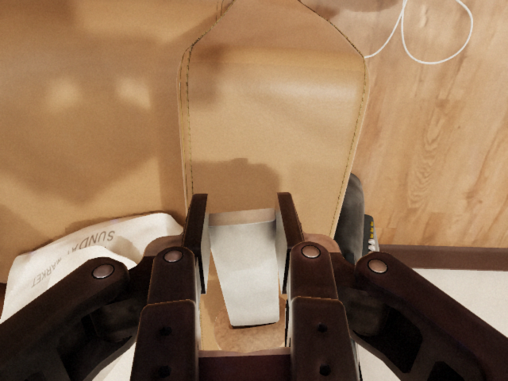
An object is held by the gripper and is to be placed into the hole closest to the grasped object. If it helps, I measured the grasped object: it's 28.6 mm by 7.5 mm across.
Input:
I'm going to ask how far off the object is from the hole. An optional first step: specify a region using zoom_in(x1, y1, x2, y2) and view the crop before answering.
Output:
zoom_in(120, 150, 330, 360)
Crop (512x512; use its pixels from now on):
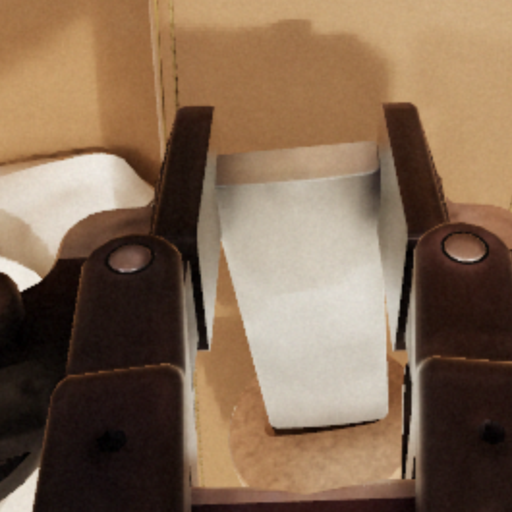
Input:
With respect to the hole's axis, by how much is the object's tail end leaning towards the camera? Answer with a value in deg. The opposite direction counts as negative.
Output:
+12.7
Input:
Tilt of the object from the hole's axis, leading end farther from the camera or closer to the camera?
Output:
farther
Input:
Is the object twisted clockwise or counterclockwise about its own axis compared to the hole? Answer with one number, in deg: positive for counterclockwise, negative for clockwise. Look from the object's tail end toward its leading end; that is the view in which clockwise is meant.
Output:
+1.1
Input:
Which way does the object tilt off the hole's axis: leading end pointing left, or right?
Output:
left
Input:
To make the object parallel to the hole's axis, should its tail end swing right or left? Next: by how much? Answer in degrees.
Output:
left, 4.0°
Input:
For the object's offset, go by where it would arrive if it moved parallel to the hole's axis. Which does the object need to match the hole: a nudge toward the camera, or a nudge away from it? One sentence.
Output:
It needs a nudge away from the camera.
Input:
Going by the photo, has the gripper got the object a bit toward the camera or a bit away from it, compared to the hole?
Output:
A bit toward the camera, 3 mm.
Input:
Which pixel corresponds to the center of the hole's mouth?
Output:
(323, 416)
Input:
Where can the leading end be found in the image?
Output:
(328, 411)
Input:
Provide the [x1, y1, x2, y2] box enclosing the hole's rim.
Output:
[265, 395, 381, 436]
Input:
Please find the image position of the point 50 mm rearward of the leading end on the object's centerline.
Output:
(312, 297)
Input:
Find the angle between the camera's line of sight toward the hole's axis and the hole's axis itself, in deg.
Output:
37.2°
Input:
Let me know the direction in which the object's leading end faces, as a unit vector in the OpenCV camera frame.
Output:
[0.07, 0.72, 0.69]
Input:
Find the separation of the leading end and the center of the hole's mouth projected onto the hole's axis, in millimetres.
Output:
5 mm
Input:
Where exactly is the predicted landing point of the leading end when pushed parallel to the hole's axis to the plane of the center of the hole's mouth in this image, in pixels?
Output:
(332, 423)
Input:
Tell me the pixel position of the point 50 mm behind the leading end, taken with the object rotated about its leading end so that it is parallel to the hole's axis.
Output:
(282, 262)
